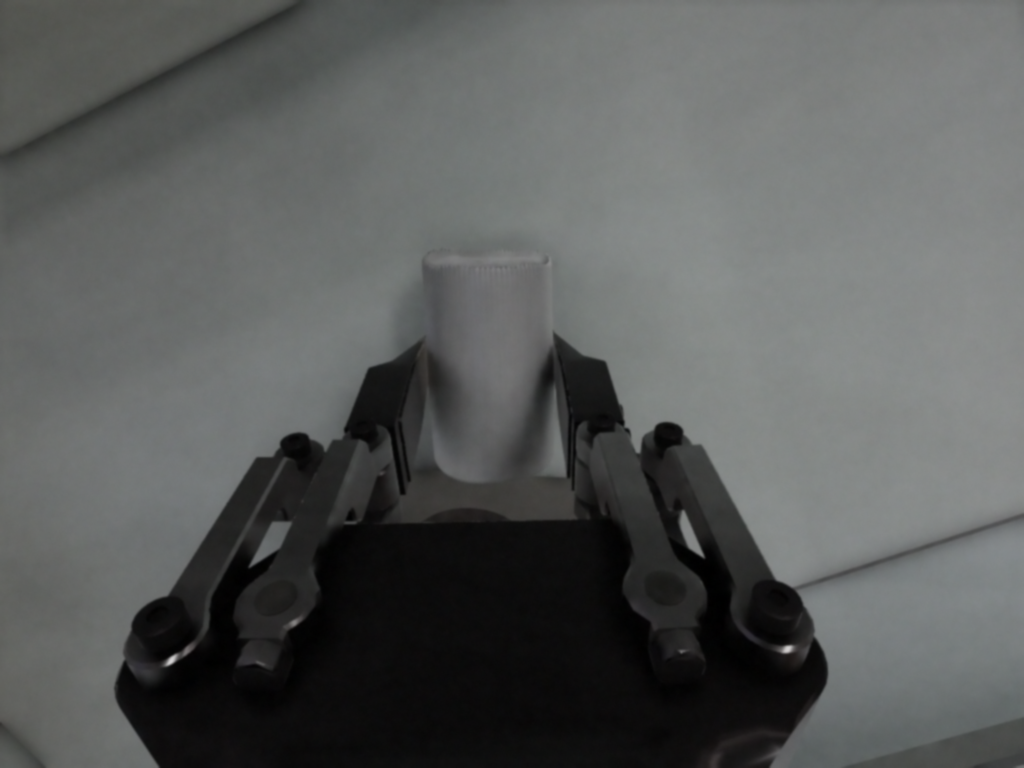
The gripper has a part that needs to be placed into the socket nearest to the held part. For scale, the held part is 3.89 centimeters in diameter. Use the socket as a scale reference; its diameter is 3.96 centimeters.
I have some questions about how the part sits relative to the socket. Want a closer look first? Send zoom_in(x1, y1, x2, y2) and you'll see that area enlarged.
zoom_in(210, 80, 800, 670)
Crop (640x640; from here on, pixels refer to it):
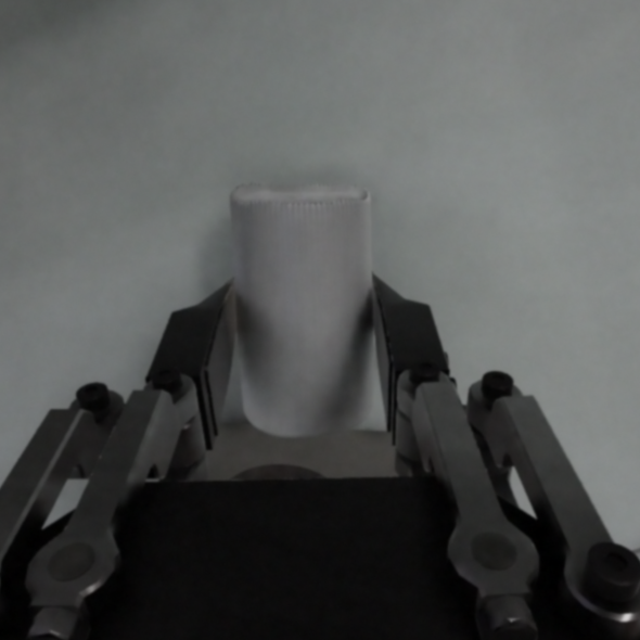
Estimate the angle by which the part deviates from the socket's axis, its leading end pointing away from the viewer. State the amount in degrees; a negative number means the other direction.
-1.3
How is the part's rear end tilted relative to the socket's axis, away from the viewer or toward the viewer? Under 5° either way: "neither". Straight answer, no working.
neither
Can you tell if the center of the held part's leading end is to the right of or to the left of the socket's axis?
right
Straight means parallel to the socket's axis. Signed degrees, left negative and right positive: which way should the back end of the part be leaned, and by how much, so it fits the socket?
+6.0°
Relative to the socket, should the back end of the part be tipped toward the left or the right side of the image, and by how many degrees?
Toward the right side, 6.0 degrees
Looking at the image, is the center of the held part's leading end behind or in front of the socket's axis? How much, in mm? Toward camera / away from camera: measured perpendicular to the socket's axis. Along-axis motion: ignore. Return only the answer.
2 mm behind
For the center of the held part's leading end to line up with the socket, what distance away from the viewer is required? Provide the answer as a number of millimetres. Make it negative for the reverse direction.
-2
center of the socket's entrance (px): [281, 500]
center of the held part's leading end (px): [308, 409]
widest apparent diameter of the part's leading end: 127 px
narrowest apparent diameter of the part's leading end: 60 px
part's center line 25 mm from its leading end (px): [305, 329]
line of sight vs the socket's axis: 53.4°
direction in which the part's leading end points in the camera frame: [0.03, 0.94, 0.34]
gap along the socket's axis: 31 mm
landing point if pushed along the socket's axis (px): [301, 497]
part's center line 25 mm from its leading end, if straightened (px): [314, 330]
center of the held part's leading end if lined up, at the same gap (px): [286, 412]
